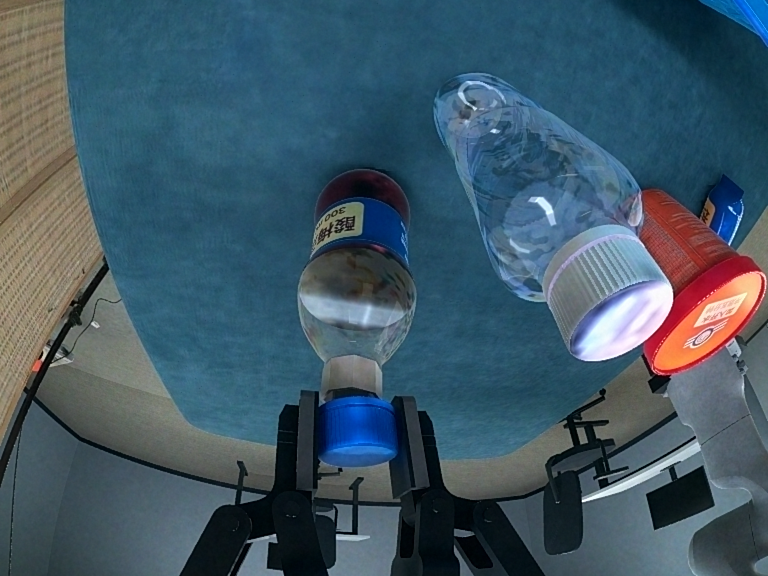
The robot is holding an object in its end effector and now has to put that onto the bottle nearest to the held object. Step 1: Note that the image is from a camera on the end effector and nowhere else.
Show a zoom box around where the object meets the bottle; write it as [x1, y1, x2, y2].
[290, 360, 410, 480]
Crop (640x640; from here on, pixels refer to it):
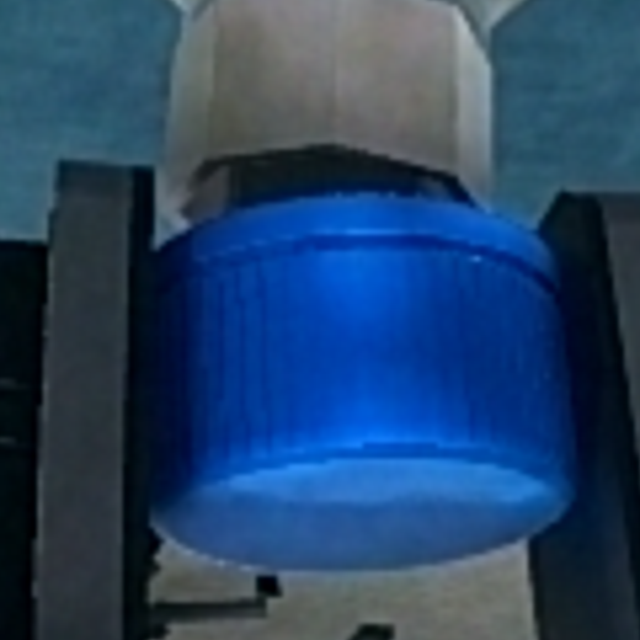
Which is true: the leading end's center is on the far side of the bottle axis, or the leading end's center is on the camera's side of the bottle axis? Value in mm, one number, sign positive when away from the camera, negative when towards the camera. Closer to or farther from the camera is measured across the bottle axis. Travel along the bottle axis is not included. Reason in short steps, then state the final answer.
Leading end at (345, 288), bottle at (324, 221)
Gap along the axis ≈ 7.0 mm
Pushed straight on, it lands at (348, 203)
Its miss has a component of 19.2 px towards the camera
Scale that way ≈ 5.86 px/mm
Offset = 19.2 / 5.86 = 3.3 mm
Final answer: -3.3
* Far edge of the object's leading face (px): (341, 367)
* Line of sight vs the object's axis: 65°
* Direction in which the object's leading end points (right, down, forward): [-0.10, -0.70, 0.71]
